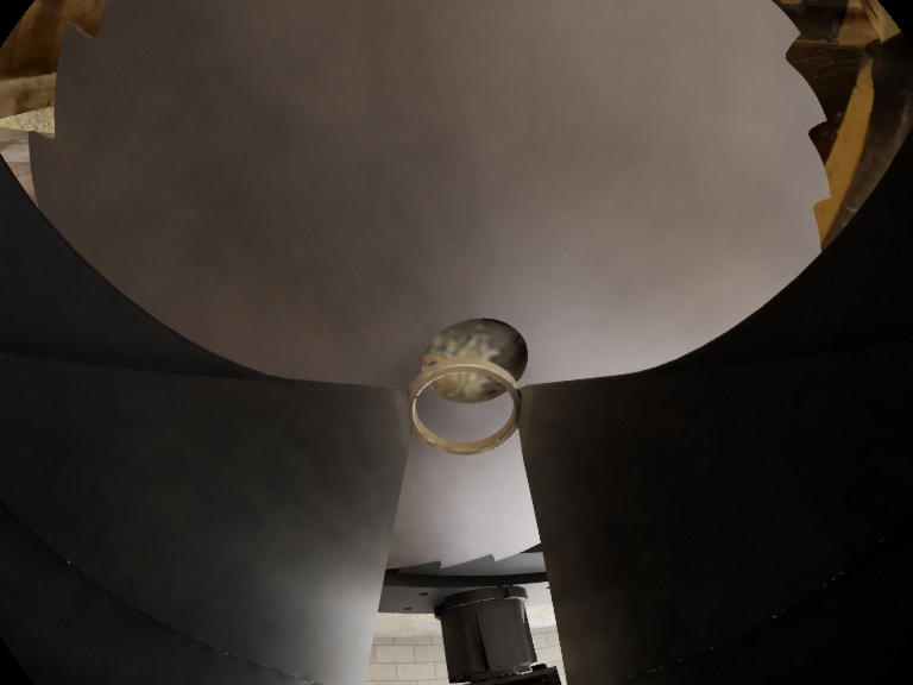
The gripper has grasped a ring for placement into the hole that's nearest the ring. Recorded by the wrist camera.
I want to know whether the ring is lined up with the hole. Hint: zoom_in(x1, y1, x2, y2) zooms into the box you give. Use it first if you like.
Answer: zoom_in(360, 290, 600, 530)
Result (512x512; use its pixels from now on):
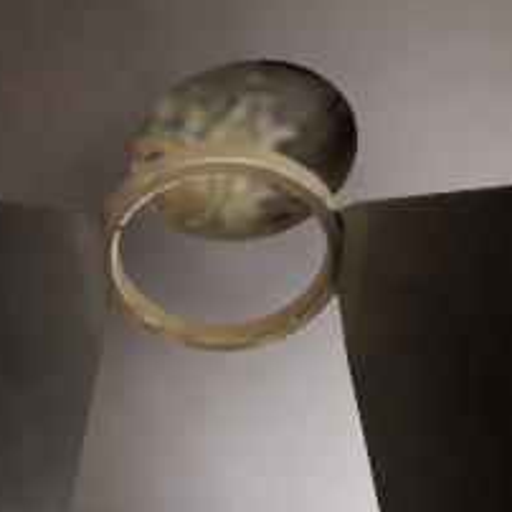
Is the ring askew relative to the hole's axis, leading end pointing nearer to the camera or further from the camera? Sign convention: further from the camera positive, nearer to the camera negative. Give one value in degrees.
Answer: 7.3
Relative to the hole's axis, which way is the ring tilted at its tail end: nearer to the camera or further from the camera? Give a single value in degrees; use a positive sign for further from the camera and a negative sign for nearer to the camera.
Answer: -7.3
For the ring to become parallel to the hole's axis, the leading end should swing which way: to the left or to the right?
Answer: left
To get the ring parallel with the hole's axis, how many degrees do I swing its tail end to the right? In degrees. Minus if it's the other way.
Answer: 7.1
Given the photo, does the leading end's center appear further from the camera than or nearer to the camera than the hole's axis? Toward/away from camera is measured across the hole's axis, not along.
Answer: further
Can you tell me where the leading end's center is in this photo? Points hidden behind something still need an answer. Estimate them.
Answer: [221, 248]
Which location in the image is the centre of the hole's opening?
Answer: [247, 158]
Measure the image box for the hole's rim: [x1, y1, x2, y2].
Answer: [131, 59, 357, 241]
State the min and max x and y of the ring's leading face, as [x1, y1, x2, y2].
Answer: [98, 143, 346, 334]
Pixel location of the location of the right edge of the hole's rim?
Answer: [358, 130]
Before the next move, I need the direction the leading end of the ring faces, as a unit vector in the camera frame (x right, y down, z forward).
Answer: [0.01, -0.49, 0.87]
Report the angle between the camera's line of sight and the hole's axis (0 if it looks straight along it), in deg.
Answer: 39.8
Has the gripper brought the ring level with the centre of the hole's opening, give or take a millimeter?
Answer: no
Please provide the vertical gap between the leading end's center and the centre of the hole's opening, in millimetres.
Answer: 12.8
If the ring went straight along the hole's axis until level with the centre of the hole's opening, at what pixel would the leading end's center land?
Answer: [207, 181]
